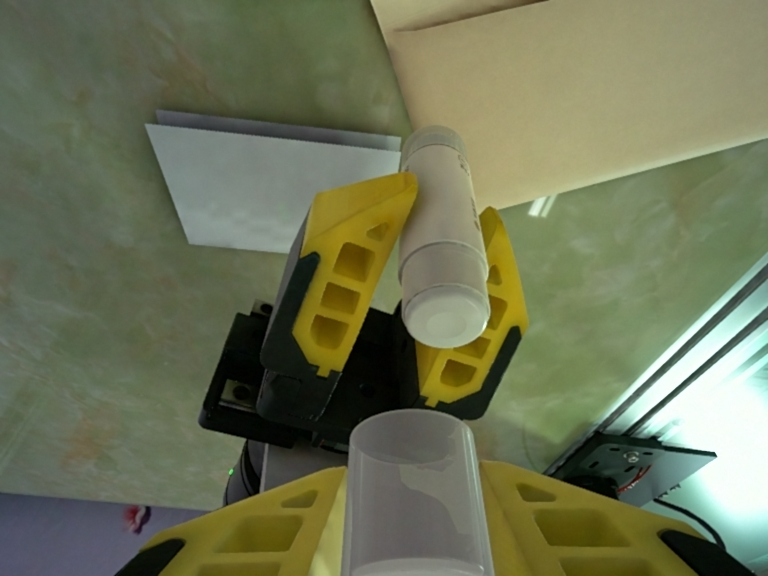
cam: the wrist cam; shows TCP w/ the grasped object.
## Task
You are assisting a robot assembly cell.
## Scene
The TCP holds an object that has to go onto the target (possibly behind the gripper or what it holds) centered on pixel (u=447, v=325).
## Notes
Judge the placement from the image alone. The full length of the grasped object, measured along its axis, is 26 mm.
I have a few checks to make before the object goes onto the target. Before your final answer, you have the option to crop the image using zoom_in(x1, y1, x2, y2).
zoom_in(170, 156, 590, 576)
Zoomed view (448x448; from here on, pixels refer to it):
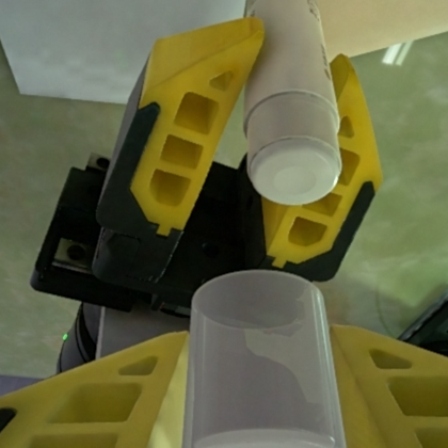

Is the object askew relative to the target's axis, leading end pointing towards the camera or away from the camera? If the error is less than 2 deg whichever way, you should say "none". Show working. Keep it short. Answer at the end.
Leading end at (257,302)
20 mm back along its center line: (261,417)
If it were straight, that would be at (259,417)
The difference has a component of 0.8 px away from the camera
At about 1.95 px/mm, that's 0.8 / 1.95 = 0.4 mm
Its back end leans asin(0.4 / 20) = 1° that way, so its leading end points towards the camera
Answer: none

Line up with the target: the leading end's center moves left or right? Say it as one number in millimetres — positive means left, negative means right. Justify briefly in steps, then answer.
Leading end at (257,302), target at (295,181)
Gap along the axis ≈ 29.1 mm
Pushed straight on, it lands at (255,188)
Its miss has a component of 41.2 px left
Scale that way ≈ 4.24 px/mm
Offset = 41.2 / 4.24 = 9.7 mm
Answer: -9.7

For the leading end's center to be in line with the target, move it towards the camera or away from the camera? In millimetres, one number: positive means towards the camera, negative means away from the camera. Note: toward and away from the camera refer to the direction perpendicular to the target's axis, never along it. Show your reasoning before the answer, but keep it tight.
Leading end at (257,302), target at (295,181)
Gap along the axis ≈ 29.1 mm
Pushed straight on, it lands at (255,188)
Its miss has a component of 4.9 px away from the camera
Scale that way ≈ 2.76 px/mm
Offset = 4.9 / 2.76 = 1.8 mm
Answer: 1.8

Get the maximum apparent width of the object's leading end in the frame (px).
131

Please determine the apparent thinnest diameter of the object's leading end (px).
61

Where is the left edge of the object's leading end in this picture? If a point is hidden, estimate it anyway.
(193,305)

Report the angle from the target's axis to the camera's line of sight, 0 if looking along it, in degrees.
49

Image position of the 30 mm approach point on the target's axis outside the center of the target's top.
(308,301)
